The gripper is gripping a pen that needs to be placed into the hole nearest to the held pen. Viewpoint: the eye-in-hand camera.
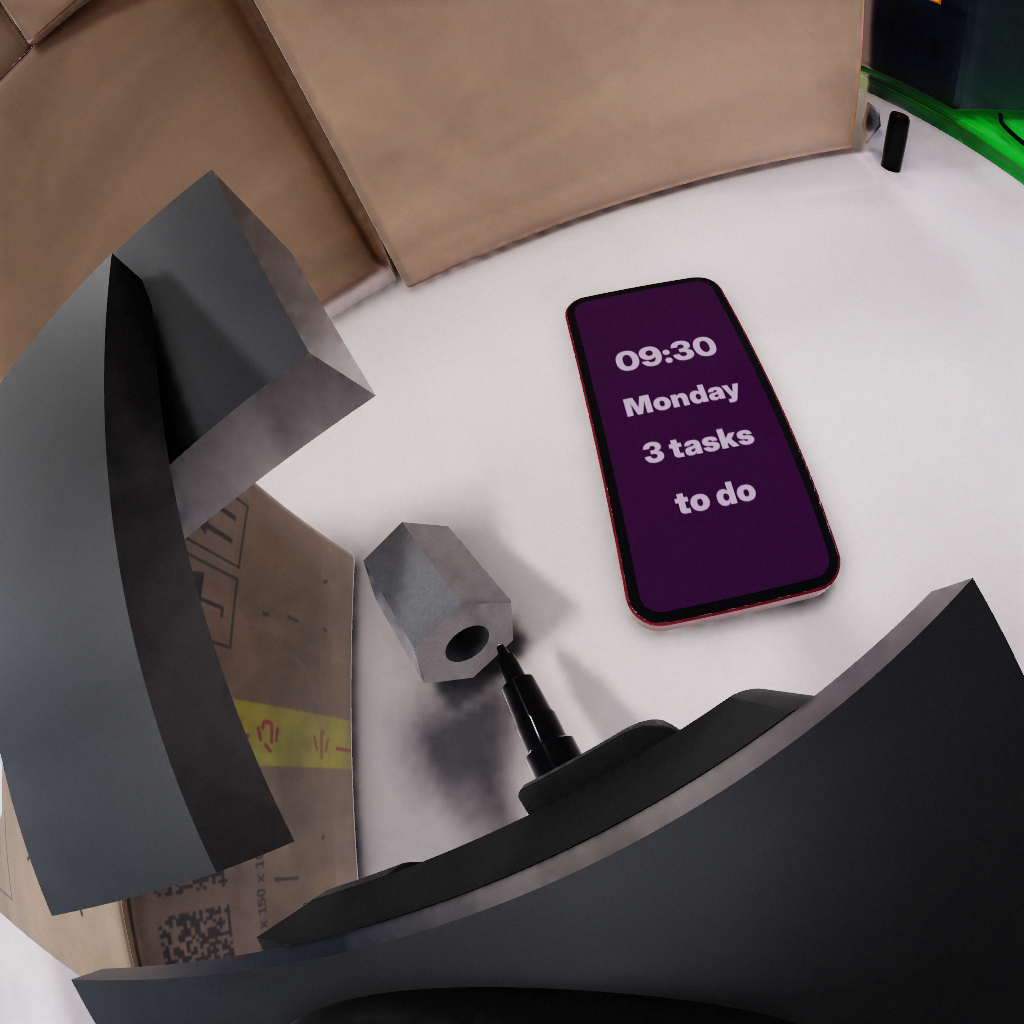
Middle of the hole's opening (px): [467, 644]
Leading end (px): [499, 643]
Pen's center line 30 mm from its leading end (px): [539, 727]
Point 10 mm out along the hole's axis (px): [484, 667]
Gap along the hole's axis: 2.9 mm
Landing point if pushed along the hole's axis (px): [494, 637]

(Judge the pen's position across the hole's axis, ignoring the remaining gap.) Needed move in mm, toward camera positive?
5.6 mm

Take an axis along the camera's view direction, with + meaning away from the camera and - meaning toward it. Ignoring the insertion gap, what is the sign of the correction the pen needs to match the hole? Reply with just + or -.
-

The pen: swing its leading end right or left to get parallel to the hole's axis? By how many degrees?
Left, 11°

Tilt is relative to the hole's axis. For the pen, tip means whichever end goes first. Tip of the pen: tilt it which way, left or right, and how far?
11° to the left

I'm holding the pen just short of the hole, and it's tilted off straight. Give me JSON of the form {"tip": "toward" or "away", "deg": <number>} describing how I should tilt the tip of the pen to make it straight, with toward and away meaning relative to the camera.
{"tip": "away", "deg": 2}

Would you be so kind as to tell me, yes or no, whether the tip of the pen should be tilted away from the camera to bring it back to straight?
Yes
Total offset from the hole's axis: 9.4 mm
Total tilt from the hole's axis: 11°
